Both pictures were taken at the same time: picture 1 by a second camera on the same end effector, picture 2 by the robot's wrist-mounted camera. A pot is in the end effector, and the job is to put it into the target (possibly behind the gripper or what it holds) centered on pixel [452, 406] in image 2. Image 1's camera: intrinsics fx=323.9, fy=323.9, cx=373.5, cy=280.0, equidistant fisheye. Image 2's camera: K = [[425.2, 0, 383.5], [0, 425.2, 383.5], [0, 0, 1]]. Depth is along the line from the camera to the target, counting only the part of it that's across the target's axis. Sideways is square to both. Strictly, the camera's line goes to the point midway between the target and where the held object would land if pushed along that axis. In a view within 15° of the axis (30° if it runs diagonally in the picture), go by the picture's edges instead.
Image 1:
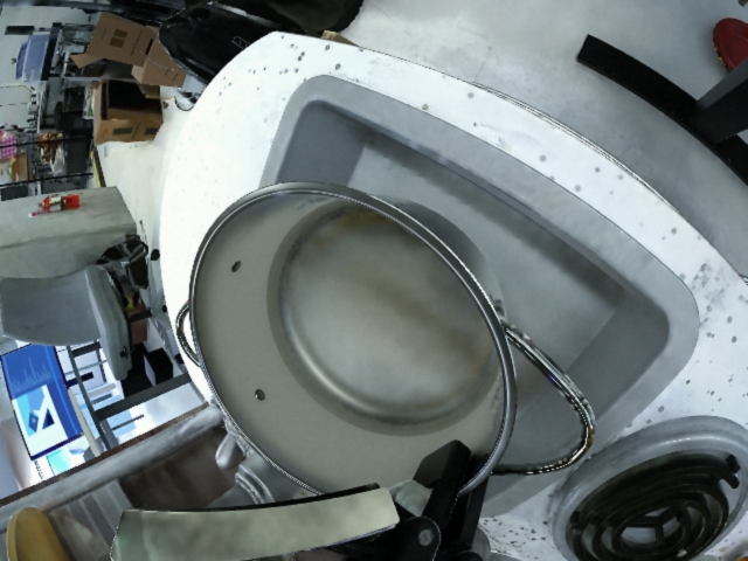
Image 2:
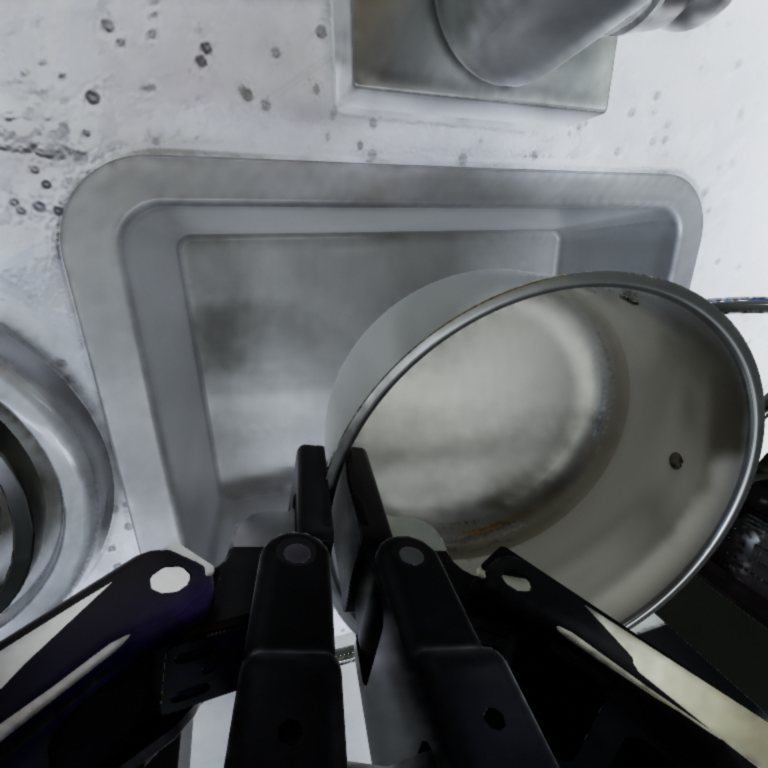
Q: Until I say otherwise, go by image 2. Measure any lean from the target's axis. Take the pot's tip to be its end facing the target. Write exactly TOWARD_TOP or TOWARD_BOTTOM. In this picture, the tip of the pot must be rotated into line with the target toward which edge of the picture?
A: TOWARD_BOTTOM

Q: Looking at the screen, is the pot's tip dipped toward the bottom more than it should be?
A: No

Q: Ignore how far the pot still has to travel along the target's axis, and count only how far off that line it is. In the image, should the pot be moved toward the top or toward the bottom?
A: Bottom

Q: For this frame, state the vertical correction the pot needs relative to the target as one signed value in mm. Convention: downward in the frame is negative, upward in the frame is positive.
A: -1.2 mm

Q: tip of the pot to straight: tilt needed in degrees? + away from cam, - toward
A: -4.9°

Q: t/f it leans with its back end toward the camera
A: true

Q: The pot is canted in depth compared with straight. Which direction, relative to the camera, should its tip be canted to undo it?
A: Toward the camera

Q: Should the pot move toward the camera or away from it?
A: toward
